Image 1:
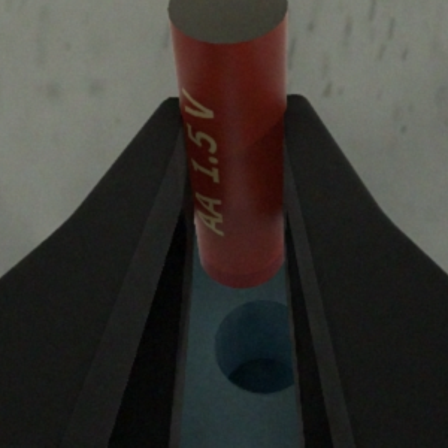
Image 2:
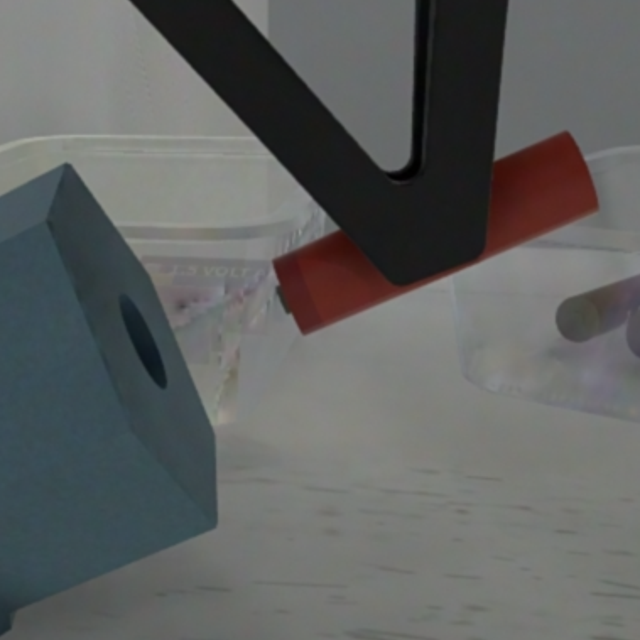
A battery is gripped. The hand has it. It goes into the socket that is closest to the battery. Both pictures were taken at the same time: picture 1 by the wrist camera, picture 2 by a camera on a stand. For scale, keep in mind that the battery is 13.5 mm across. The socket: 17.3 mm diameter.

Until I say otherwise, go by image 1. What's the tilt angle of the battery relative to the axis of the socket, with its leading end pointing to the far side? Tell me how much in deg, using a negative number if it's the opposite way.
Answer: -1
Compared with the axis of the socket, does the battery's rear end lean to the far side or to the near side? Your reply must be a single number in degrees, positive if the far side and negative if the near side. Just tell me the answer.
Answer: 1
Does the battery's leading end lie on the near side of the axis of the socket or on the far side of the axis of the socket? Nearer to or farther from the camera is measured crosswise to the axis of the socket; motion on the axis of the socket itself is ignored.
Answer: Far side
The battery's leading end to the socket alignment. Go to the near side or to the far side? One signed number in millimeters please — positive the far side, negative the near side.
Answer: -4.0
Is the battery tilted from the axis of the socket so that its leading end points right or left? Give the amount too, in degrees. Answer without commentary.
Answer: 0 deg
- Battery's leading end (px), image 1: (242, 254)
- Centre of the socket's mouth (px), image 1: (263, 344)
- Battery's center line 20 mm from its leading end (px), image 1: (237, 173)
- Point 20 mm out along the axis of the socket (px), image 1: (262, 285)
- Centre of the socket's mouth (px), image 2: (143, 340)
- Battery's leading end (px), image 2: (281, 300)
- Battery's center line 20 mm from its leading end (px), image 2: (398, 250)
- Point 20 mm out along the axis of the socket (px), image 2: (254, 289)
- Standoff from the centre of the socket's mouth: 22.8 mm
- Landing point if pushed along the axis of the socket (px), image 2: (155, 357)
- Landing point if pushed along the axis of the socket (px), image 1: (245, 324)
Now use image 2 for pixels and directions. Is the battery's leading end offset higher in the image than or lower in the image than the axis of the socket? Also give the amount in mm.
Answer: Lower, 3.4 mm
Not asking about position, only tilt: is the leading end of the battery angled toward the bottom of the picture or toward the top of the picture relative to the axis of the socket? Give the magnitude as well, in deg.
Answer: Up, 1 deg
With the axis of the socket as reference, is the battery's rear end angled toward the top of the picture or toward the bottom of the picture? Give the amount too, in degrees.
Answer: Down, 1 deg
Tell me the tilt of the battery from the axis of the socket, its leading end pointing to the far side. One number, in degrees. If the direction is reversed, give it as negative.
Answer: -1
